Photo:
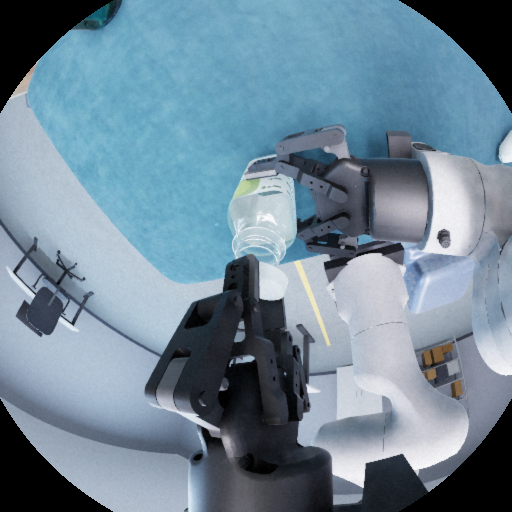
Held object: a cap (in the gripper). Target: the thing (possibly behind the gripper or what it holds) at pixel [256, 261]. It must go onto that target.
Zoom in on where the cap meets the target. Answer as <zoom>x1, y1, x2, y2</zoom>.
<zoom>210, 230, 310, 330</zoom>
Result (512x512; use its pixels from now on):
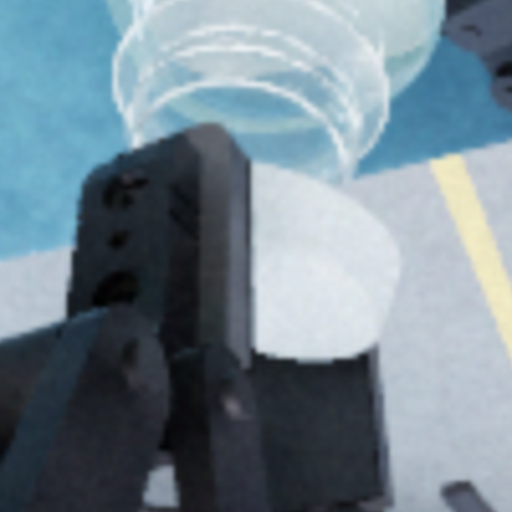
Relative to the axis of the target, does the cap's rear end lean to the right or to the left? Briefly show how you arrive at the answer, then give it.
Leading end at [276, 235]
10 mm back along its center line: [256, 292]
If it were straight, that would be at [269, 288]
The difference has a component of 12.7 px to the left
At about 6.82 px/mm, that's 12.7 / 6.82 = 1.9 mm
Its rear end leans asin(1.9 / 10) = 11° that way, so its leading end points to the right
Final answer: left
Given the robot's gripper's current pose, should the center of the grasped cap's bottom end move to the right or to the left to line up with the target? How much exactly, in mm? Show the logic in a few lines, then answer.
Leading end at [276, 235], target at [239, 160]
Gap along the axis ≈ 5.7 mm
Pushed straight on, it lands at [280, 207]
Its miss has a component of 47.2 px to the right
Scale that way ≈ 6.57 px/mm
Offset = 47.2 / 6.57 = 7.2 mm
Final answer: left, 7.2 mm
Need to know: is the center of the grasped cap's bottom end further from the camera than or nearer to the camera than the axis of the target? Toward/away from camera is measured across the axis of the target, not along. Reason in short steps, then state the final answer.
Leading end at [276, 235], target at [239, 160]
Gap along the axis ≈ 5.7 mm
Pushed straight on, it lands at [280, 207]
Its miss has a component of 41.2 px further from the camera
Scale that way ≈ 4.34 px/mm
Offset = 41.2 / 4.34 = 9.5 mm
Final answer: further
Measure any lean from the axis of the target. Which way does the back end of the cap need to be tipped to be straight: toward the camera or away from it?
The back end needs to be tipped toward the camera.
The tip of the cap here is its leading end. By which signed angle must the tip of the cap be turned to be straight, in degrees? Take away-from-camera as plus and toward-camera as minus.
+10°
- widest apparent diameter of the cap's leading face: 255 px
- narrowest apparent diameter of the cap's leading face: 121 px
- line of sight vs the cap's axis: 62 degrees
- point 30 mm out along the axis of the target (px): [211, 327]
